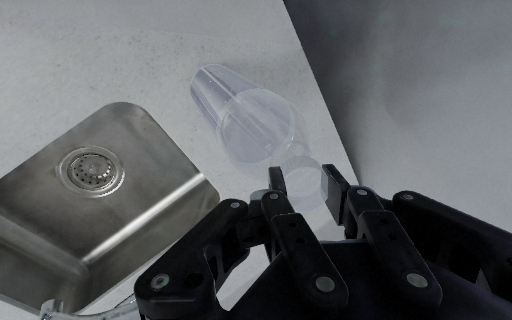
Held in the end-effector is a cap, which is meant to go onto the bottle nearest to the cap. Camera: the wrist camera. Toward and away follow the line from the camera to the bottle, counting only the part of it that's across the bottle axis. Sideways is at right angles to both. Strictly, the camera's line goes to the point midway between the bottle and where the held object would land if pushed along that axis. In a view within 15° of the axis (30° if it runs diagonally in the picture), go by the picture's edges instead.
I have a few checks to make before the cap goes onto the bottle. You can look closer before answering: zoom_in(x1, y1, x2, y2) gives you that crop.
zoom_in(230, 90, 340, 200)
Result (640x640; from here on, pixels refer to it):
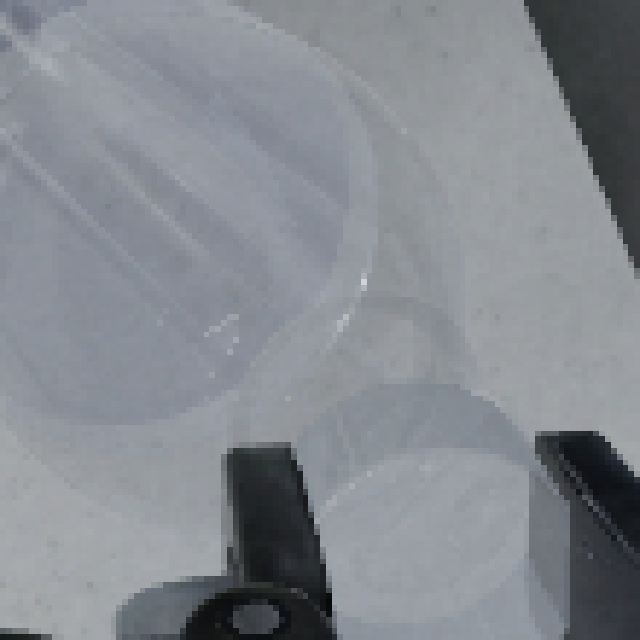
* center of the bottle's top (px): [360, 426]
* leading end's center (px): [406, 506]
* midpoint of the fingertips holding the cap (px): [405, 510]
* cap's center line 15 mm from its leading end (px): [432, 571]
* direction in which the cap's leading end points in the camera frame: [-0.02, -0.38, 0.93]
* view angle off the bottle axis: 38 deg
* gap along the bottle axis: 0.017 m
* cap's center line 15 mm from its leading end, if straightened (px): [476, 576]
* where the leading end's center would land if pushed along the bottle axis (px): [338, 438]
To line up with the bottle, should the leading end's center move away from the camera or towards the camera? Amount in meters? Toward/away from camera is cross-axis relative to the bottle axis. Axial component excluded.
away, 0.001 m
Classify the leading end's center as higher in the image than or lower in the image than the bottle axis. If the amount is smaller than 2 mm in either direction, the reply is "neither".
lower
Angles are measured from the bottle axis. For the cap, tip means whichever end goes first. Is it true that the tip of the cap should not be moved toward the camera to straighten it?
No
